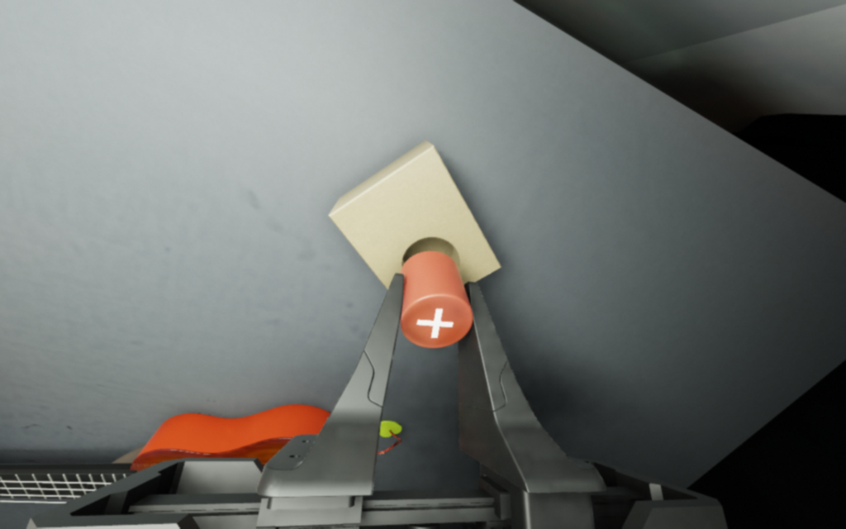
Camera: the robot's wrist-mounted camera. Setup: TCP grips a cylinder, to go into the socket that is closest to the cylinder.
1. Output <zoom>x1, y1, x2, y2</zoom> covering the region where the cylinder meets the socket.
<zoom>350, 190, 520, 360</zoom>
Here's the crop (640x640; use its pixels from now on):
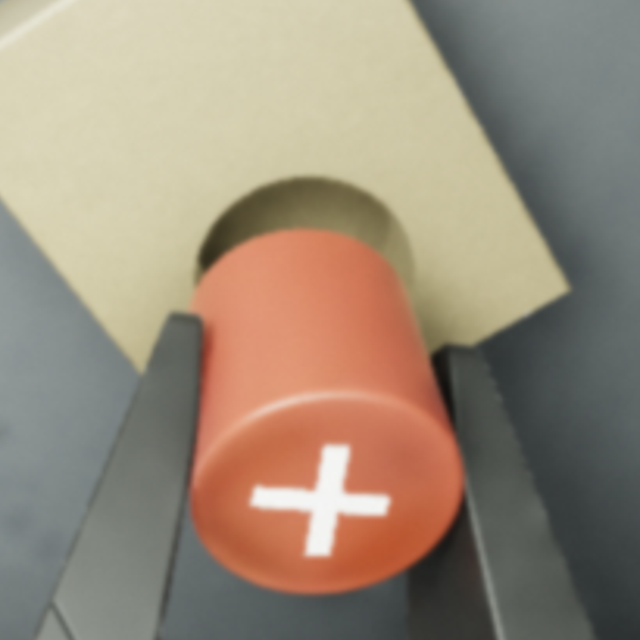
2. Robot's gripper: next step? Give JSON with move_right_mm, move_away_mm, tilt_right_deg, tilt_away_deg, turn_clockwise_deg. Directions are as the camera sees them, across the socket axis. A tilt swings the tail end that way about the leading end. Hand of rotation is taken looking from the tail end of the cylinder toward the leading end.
{"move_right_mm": 2.3, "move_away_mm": 2.2, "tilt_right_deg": 1, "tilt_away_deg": -7, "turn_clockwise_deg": 0}
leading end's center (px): (298, 322)
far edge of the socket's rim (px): (329, 372)
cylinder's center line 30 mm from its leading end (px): (333, 484)
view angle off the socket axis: 26.5°
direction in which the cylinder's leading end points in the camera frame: [-0.10, -0.54, 0.84]
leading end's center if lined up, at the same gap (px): (320, 332)
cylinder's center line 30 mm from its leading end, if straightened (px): (331, 457)
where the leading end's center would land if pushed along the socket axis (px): (286, 270)
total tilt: 7.0°
